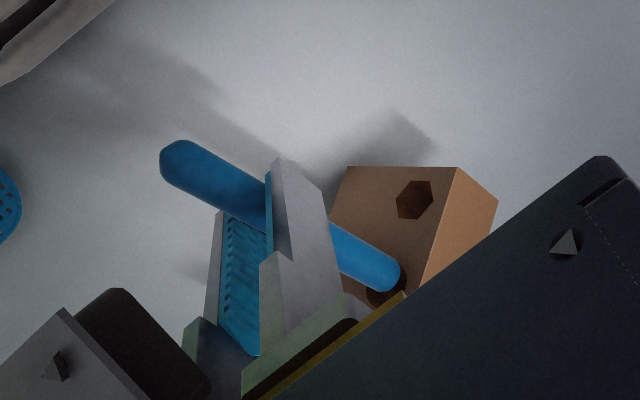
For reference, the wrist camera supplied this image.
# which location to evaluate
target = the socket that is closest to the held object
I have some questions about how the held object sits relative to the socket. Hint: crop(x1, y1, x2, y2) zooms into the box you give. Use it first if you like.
crop(320, 250, 430, 360)
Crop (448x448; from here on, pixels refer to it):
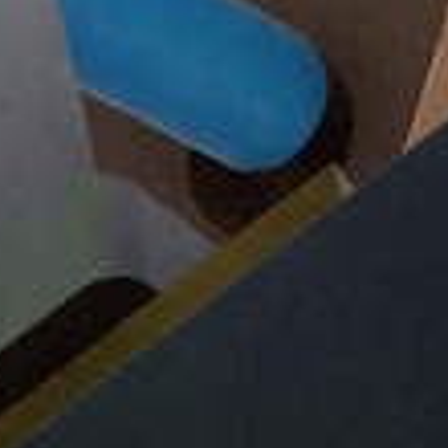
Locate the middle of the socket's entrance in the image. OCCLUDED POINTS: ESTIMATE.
[268, 141]
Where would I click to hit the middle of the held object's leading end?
[267, 101]
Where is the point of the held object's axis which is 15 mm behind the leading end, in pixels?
[156, 40]
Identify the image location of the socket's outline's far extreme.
[205, 103]
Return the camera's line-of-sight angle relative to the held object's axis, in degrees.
41°
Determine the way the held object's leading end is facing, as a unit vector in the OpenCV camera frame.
[0.64, 0.39, 0.66]
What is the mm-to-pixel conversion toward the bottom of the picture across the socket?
12.2
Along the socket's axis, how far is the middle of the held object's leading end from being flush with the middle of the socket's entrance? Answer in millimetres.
1 mm
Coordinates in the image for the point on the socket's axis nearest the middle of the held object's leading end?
[261, 136]
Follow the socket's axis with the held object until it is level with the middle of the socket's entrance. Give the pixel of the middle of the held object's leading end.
[275, 105]
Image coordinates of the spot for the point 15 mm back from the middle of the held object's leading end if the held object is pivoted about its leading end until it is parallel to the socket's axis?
[154, 34]
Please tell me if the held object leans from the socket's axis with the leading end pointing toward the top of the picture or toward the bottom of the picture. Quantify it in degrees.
up, 1°
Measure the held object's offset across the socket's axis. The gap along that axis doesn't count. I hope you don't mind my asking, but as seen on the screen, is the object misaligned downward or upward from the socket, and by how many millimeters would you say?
Upward, 3 mm
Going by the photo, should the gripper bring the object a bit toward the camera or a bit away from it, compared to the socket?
A bit toward the camera, 1 mm.
